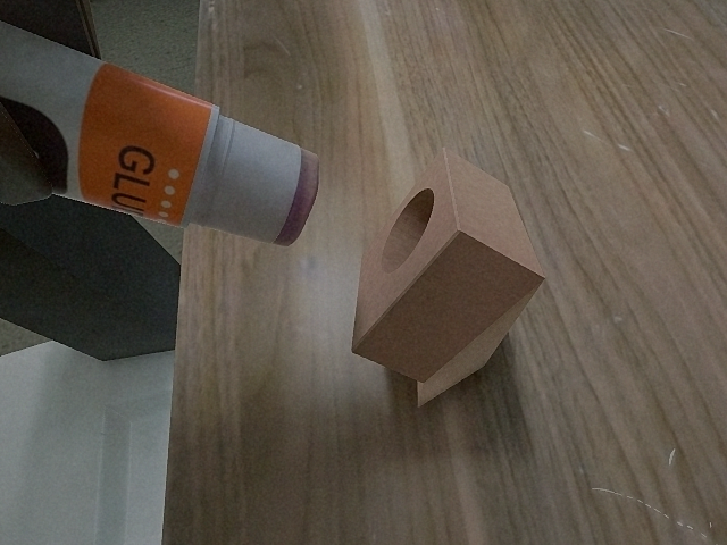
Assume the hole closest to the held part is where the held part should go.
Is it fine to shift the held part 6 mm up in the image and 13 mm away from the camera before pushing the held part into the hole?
Not yet. Swing the held part's rear end 9.0° up in the image and 10.5° away from the camera, pivoting on its leading end. Then make that move, and guide it straight in.

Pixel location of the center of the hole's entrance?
[405, 230]

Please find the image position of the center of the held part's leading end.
[304, 201]

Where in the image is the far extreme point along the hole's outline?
[393, 225]

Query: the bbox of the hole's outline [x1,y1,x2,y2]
[381, 188, 434, 273]

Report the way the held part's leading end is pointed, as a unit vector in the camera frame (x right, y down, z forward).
[0.88, 0.24, 0.42]

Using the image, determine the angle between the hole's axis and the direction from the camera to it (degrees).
71.6°

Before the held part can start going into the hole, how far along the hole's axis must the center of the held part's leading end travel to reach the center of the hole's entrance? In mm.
31 mm

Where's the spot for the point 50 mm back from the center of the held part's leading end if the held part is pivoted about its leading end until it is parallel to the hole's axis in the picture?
[92, 90]

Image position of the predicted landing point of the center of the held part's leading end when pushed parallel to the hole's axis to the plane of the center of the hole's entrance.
[409, 256]
